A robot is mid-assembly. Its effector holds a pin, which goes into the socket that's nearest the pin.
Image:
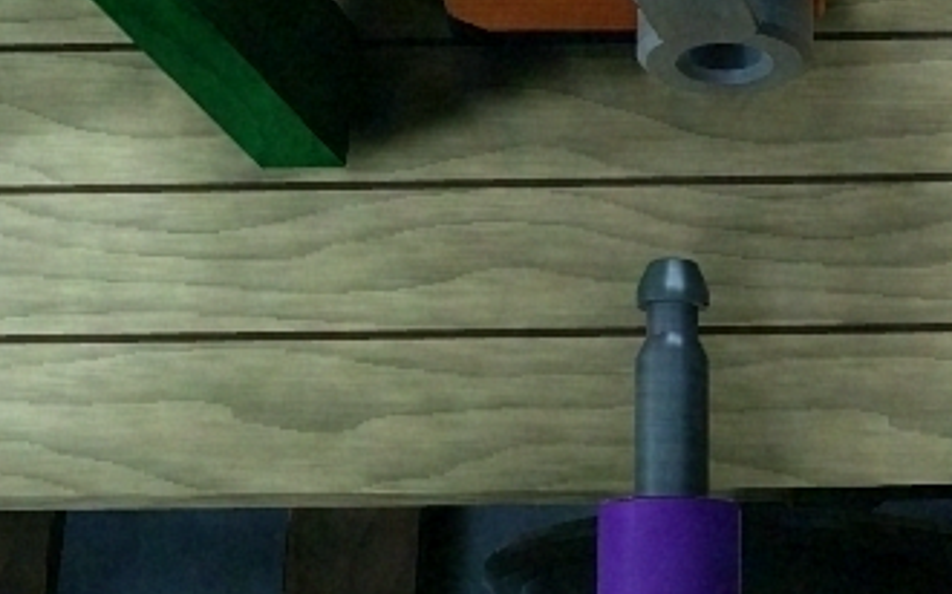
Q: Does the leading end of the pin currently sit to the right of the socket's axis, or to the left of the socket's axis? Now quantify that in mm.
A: left, 4.1 mm

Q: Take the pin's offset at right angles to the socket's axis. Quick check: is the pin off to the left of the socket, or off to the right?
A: It's off to the left.

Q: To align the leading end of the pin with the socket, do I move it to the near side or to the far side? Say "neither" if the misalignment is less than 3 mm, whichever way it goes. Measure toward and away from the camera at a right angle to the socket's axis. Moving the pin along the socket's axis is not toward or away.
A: neither

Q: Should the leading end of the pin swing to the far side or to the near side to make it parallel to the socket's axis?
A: far side

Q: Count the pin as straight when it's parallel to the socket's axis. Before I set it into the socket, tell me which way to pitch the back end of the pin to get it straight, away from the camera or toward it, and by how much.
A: Toward the camera by 5.7°
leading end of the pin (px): [672, 263]
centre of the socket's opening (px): [724, 63]
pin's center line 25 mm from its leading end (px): [670, 571]
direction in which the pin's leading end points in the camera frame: [-0.01, -0.97, 0.24]
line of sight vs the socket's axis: 66.1 degrees
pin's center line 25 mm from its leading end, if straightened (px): [668, 566]
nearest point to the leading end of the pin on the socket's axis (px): [723, 264]
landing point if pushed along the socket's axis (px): [675, 61]
